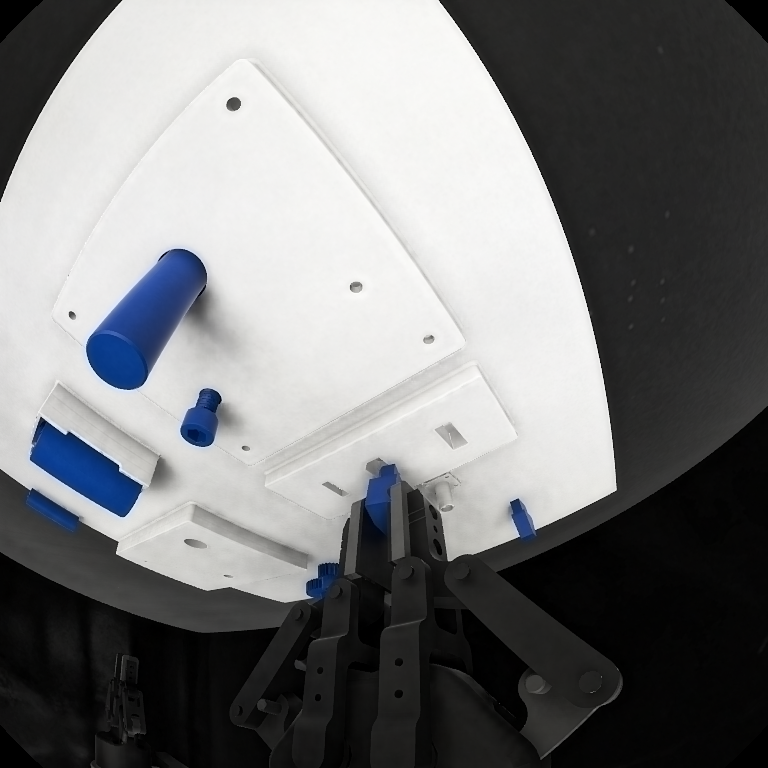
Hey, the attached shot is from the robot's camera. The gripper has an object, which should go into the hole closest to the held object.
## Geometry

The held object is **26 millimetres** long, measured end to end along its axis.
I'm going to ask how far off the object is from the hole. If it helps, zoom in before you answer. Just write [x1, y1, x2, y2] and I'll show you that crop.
[330, 450, 430, 550]
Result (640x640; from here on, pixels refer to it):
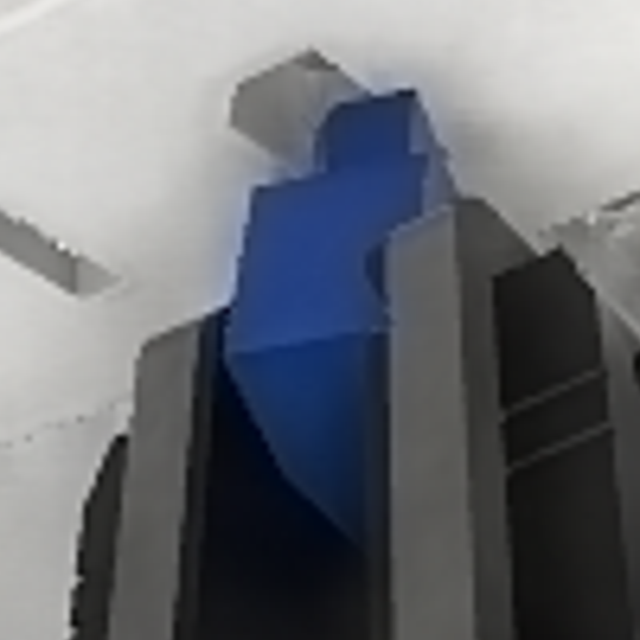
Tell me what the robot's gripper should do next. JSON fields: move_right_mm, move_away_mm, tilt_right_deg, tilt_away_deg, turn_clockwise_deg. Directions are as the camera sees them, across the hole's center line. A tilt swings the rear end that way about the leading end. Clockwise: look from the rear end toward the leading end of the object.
{"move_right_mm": -4.4, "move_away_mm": 0.5, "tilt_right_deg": 9, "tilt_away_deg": 18, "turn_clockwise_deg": 0}
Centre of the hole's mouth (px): (329, 132)
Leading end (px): (396, 184)
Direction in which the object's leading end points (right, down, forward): [0.08, -0.43, 0.90]
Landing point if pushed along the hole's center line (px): (388, 122)
